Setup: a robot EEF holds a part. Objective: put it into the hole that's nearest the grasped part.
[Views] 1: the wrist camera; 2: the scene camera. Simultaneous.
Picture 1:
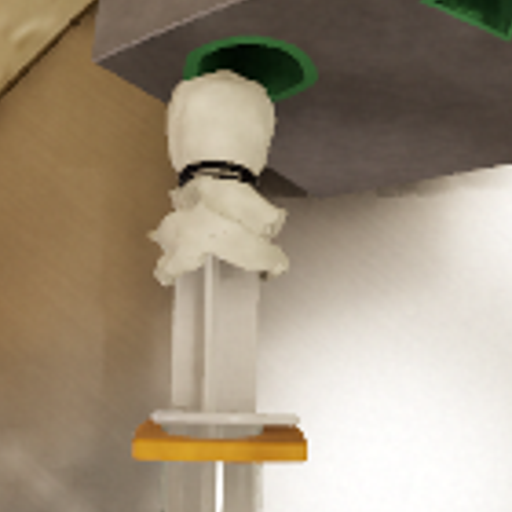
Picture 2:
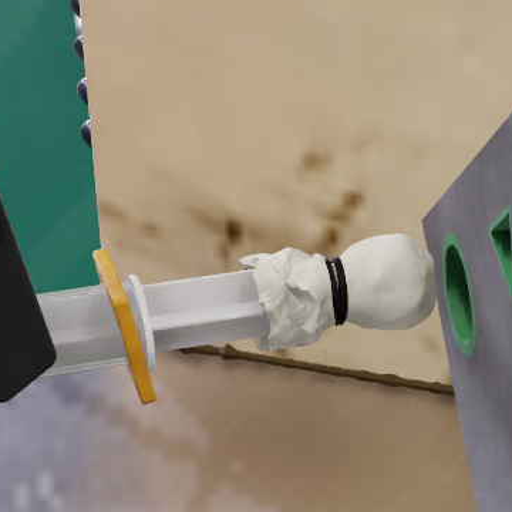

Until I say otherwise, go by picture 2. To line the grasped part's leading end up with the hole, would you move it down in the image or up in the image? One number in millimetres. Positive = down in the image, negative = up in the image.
4

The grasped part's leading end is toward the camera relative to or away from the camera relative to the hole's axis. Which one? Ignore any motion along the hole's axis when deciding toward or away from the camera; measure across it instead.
away

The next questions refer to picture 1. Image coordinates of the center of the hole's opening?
(250, 73)

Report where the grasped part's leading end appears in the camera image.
(222, 83)

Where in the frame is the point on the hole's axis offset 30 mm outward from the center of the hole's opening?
(250, 223)

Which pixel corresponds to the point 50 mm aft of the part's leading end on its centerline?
(216, 359)

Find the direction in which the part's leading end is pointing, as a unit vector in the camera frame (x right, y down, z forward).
[0.02, -0.98, 0.20]

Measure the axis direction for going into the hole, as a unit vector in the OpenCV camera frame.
[0.02, -0.98, 0.20]

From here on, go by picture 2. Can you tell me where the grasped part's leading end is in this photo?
(433, 277)

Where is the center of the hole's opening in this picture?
(458, 295)

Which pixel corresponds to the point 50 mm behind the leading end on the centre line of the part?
(186, 315)

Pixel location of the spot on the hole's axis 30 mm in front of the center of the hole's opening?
(311, 318)

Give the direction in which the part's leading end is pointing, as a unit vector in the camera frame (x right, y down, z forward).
[0.97, -0.14, 0.18]

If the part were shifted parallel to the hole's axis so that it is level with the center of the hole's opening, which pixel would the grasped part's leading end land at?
(451, 275)

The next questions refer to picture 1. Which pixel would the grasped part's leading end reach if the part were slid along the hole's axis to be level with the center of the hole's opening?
(222, 66)

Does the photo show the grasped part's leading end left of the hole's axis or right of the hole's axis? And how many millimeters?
left, 5 mm
